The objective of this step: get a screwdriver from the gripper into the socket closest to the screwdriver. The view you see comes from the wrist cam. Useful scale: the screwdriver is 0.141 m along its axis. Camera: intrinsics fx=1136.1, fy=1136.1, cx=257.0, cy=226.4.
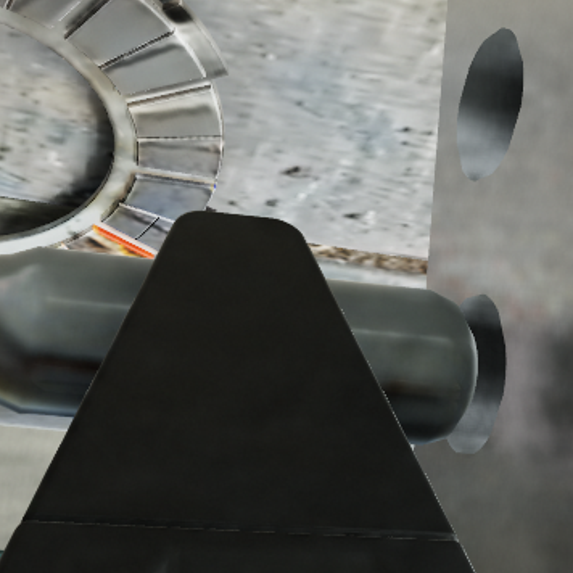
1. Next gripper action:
Move the screwdriver 3.8 mm to the far side. Then guide it straight in.
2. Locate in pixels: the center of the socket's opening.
[470, 373]
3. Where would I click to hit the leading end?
[459, 374]
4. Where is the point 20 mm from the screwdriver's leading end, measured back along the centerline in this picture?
[254, 348]
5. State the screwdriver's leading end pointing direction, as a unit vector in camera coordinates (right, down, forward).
[0.97, 0.14, 0.20]
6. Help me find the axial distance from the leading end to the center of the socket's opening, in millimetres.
2.7
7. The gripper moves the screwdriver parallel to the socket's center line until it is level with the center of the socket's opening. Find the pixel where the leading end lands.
[486, 377]
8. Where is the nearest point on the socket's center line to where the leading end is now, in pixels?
[444, 370]
